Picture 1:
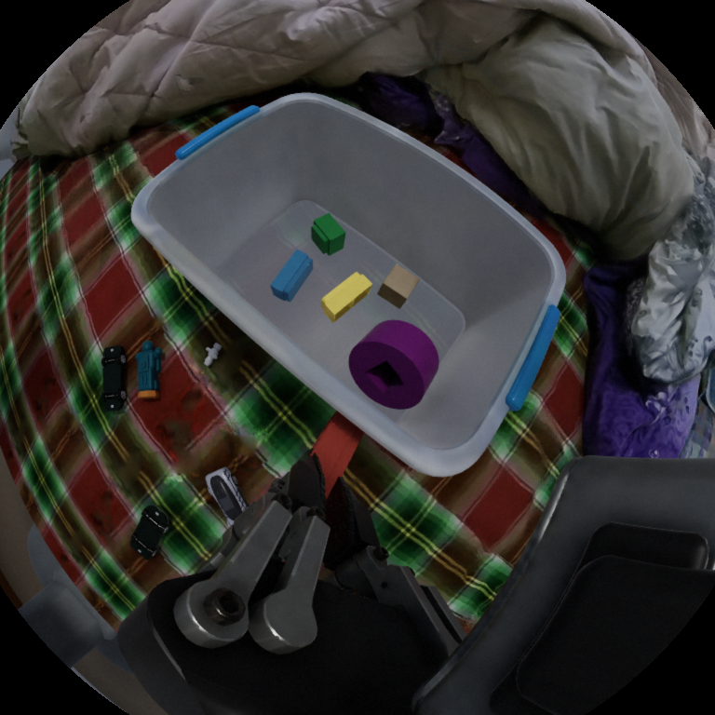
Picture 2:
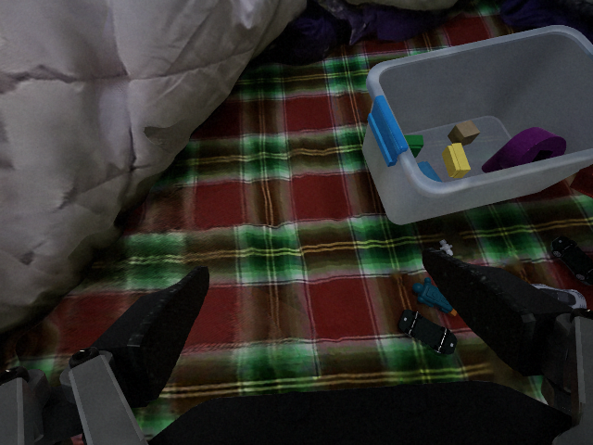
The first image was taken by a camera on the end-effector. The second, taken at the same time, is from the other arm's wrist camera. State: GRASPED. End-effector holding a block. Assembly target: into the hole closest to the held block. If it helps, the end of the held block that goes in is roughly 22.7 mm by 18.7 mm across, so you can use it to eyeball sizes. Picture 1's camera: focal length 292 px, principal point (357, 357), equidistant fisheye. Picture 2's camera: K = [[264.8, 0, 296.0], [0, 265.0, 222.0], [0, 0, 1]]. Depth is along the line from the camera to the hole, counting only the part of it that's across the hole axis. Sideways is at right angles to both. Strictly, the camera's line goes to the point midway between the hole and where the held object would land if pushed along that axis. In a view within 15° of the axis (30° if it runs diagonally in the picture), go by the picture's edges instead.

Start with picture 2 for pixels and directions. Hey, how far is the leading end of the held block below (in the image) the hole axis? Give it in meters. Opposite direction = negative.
-0.006
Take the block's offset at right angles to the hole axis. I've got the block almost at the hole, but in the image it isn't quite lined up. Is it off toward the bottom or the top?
top
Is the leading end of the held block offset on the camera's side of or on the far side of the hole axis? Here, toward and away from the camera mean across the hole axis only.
Camera's side
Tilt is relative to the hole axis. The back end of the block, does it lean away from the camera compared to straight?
Yes
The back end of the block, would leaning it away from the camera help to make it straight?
No
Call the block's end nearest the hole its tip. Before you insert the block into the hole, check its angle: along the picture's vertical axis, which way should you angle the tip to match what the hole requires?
Up
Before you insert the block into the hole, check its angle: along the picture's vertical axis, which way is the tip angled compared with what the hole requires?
Down
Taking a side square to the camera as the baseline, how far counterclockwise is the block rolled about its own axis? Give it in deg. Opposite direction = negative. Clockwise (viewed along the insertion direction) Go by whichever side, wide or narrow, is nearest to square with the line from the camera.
32
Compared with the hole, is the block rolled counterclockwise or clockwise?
Counterclockwise
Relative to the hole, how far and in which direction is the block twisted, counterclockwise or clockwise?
It's twisted 17° counterclockwise.
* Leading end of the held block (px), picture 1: (347, 423)
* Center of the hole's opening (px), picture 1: (384, 377)
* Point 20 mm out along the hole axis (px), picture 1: (370, 396)
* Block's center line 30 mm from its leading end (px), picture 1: (322, 466)
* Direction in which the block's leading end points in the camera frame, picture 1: [0.40, -0.63, 0.66]
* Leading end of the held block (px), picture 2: (581, 175)
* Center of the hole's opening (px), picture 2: (540, 159)
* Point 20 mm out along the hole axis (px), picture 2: (554, 167)
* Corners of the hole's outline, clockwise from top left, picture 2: (540, 150), (554, 150), (540, 168), (526, 168)
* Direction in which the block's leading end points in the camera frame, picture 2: [-0.27, -0.60, 0.75]
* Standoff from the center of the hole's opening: 0.051 m
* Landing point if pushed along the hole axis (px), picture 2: (542, 154)
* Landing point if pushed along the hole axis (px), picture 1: (388, 371)
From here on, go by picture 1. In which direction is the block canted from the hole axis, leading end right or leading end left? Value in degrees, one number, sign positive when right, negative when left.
-8
